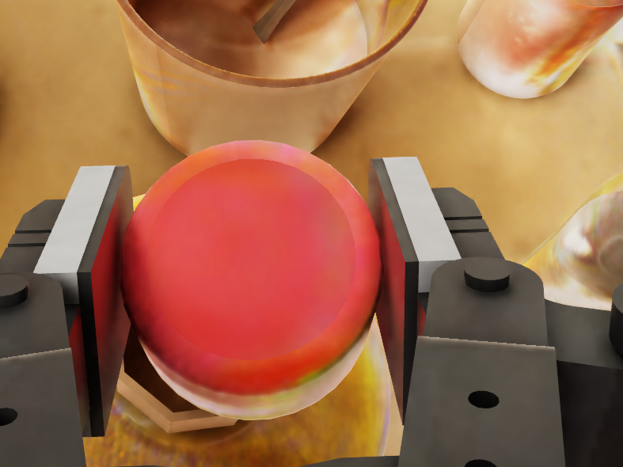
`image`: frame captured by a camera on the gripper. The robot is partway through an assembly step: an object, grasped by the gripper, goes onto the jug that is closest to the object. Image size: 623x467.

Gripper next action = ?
Swing the object's rear end 6° right and 2° toward the bottom of the picture, pivoting on its bottom. Shift the object 8 mm left. Then push it straight on.
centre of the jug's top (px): (198, 332)
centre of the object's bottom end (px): (254, 299)
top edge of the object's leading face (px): (256, 189)
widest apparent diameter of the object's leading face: 237 px
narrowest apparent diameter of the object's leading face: 230 px
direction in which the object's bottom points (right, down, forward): [-0.02, 0.44, 0.90]
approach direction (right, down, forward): [-0.13, 0.40, 0.91]

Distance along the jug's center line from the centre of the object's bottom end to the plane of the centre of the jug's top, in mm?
Unclear from nearly end-on: roughly 11 to 31 mm. A side view would settle it.
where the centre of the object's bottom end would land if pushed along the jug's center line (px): (243, 329)
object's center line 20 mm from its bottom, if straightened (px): (267, 265)
